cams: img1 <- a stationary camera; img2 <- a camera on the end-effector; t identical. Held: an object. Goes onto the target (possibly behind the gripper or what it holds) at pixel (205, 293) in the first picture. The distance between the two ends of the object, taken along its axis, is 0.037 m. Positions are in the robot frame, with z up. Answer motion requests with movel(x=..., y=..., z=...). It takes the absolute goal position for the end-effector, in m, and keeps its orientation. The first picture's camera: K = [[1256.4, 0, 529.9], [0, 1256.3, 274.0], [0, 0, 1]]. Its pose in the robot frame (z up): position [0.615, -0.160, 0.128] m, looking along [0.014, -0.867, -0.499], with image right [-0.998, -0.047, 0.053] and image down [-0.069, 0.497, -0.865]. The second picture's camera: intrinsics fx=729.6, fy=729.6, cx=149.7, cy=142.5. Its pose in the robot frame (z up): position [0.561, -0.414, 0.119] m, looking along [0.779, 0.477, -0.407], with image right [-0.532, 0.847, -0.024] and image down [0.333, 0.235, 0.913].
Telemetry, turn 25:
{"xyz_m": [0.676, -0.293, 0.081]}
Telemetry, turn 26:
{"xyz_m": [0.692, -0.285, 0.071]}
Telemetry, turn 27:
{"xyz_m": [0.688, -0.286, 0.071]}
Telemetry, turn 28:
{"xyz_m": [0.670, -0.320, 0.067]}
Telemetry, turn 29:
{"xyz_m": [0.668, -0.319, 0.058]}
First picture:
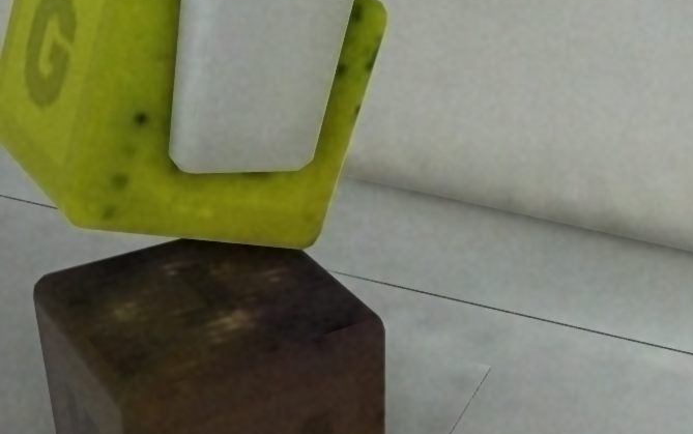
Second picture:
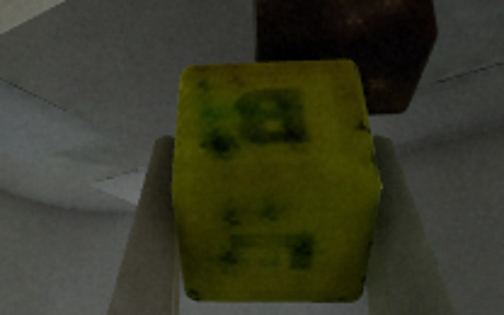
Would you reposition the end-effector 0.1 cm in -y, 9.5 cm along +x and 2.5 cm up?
movel(x=0.763, y=-0.320, z=0.083)

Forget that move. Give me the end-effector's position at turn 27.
[0.688, -0.286, 0.071]

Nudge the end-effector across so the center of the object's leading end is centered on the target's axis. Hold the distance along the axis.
movel(x=0.657, y=-0.307, z=0.058)
